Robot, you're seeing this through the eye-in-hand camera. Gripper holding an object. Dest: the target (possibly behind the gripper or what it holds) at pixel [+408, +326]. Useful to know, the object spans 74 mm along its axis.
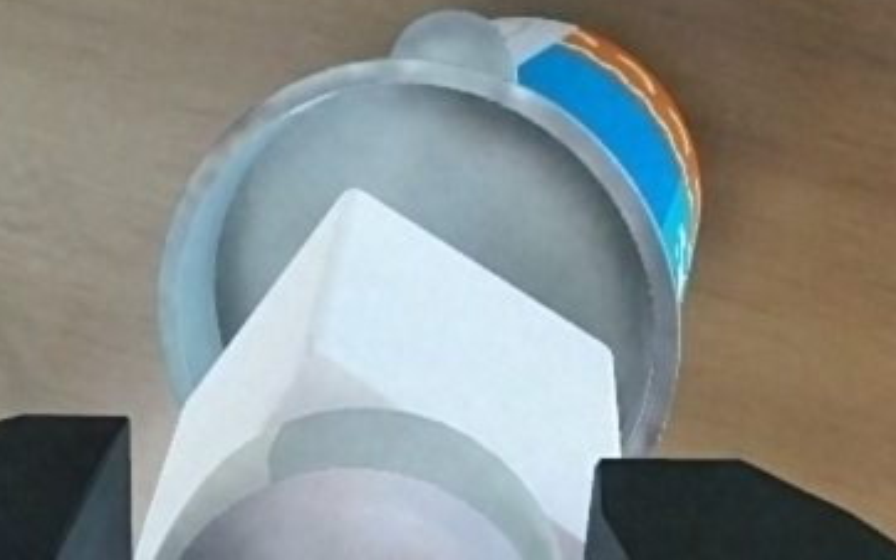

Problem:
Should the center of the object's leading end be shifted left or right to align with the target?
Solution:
Left

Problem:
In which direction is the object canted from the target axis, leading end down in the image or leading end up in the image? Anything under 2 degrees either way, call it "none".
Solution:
Down

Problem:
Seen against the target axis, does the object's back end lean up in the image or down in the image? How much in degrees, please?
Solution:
5 degrees up

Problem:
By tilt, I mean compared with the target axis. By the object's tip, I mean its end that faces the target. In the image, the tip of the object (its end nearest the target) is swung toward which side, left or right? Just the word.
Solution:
left

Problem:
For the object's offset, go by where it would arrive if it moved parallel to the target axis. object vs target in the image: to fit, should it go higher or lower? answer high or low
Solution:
high

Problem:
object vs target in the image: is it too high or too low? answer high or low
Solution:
low

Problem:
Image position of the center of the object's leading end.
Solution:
[403, 384]

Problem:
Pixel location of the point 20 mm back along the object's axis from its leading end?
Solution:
[391, 437]

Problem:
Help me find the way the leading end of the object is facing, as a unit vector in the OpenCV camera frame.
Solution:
[-0.02, -0.02, 1.00]

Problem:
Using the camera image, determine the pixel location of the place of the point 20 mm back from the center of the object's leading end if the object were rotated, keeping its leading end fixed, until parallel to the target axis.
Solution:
[349, 454]

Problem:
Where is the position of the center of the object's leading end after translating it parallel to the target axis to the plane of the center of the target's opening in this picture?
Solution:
[439, 338]

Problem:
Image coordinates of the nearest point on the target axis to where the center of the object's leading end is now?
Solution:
[369, 371]
